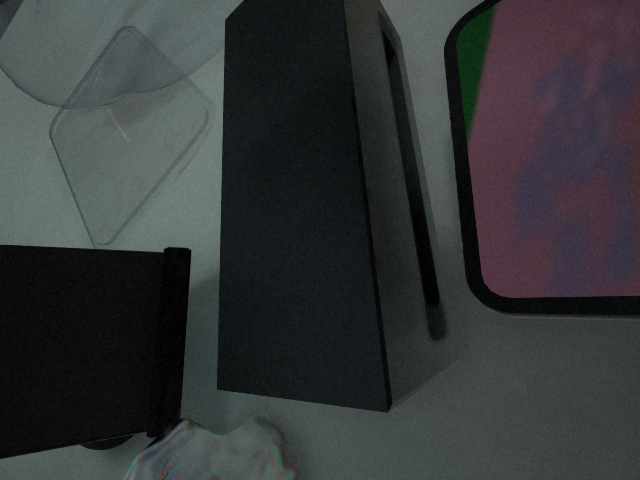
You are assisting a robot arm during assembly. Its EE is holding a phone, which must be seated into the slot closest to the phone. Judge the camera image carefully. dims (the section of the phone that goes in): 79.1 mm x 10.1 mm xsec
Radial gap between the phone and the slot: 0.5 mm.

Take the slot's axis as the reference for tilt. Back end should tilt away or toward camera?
away
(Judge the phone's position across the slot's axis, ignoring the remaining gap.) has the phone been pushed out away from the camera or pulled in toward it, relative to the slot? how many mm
pushed out away from the camera, 3.2 mm
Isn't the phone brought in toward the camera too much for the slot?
No
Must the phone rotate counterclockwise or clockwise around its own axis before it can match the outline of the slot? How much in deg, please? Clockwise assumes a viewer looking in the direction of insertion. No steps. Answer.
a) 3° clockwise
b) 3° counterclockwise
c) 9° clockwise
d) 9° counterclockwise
b
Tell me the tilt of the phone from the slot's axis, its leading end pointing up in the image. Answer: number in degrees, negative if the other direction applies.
0
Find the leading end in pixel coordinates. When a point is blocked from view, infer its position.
(457, 160)
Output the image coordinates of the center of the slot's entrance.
(408, 156)
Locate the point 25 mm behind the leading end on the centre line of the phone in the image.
(585, 117)
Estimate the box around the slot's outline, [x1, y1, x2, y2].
[381, 27, 440, 307]
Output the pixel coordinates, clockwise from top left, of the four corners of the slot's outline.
(381, 27), (396, 52), (440, 307), (426, 307)
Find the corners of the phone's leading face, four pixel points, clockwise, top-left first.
(439, 39), (453, 60), (478, 299), (464, 297)
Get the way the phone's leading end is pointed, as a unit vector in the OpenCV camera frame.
[-0.71, 0.16, 0.69]
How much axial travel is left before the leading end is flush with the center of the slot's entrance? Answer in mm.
10.7 mm
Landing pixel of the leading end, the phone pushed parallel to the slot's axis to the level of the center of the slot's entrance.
(417, 174)
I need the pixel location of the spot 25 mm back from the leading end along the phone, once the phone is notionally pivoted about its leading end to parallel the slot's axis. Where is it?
(582, 117)
